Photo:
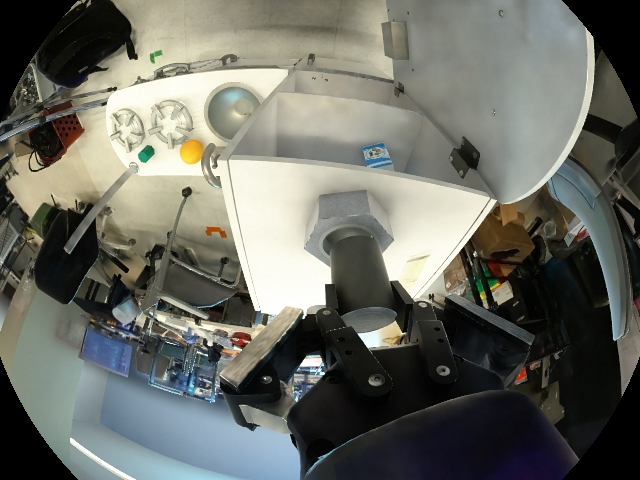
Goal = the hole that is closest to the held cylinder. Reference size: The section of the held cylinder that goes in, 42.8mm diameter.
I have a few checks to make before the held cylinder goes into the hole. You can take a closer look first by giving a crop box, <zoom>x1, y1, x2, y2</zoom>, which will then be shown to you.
<zoom>260, 170, 430, 340</zoom>
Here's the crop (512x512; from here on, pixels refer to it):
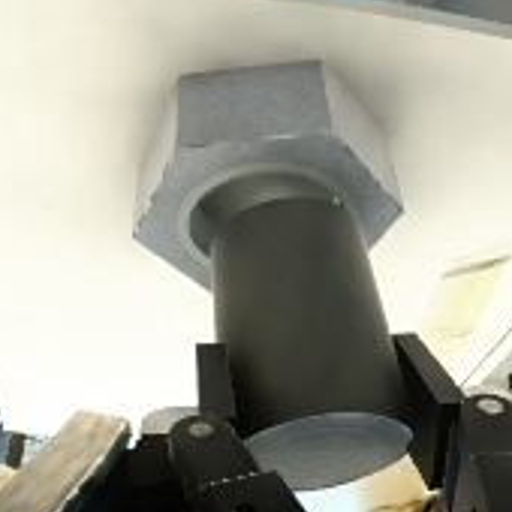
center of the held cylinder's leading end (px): (286, 248)
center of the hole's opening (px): (267, 226)
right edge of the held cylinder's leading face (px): (361, 238)
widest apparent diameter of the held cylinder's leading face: 153 px
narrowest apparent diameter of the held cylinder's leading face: 98 px
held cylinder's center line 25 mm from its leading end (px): (299, 323)
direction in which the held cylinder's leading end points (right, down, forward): [-0.04, -0.72, 0.69]
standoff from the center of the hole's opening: 7 mm
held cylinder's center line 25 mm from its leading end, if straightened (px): (292, 326)
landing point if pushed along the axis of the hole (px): (285, 229)
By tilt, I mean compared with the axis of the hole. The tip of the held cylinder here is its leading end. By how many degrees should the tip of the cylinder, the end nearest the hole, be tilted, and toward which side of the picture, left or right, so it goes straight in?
4° to the right
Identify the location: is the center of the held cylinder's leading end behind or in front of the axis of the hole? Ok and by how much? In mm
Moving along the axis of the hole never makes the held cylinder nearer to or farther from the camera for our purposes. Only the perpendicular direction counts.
2 mm behind
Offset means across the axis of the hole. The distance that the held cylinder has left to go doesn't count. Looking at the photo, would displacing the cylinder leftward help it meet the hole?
Yes
